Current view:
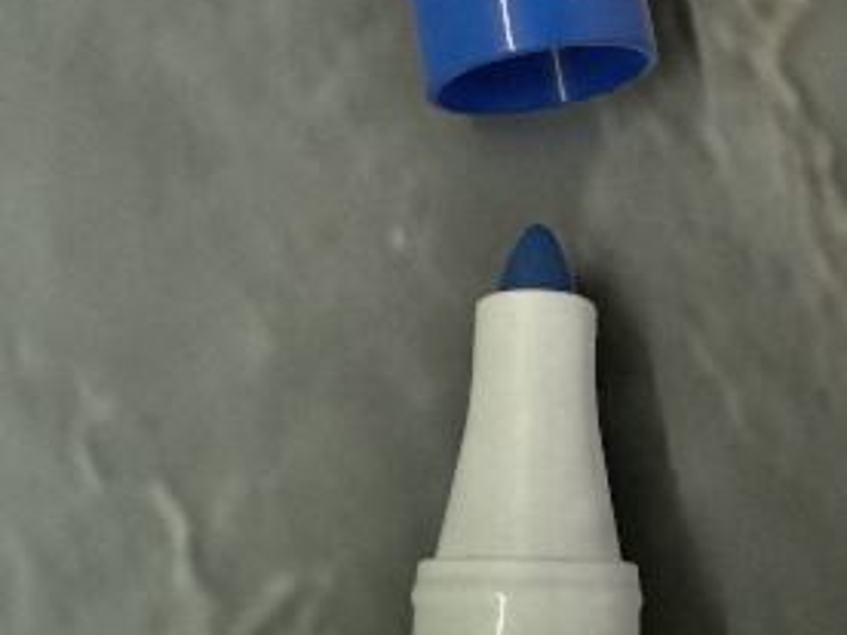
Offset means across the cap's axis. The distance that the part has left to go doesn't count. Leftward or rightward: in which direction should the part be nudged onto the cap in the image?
Rightward
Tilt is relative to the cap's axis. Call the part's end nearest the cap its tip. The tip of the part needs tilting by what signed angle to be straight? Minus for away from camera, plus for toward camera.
+10.5°
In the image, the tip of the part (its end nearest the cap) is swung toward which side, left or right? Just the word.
right
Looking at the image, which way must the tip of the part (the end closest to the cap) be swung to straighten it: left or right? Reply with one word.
left
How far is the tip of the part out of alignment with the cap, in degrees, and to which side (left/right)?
11.3 degrees, right
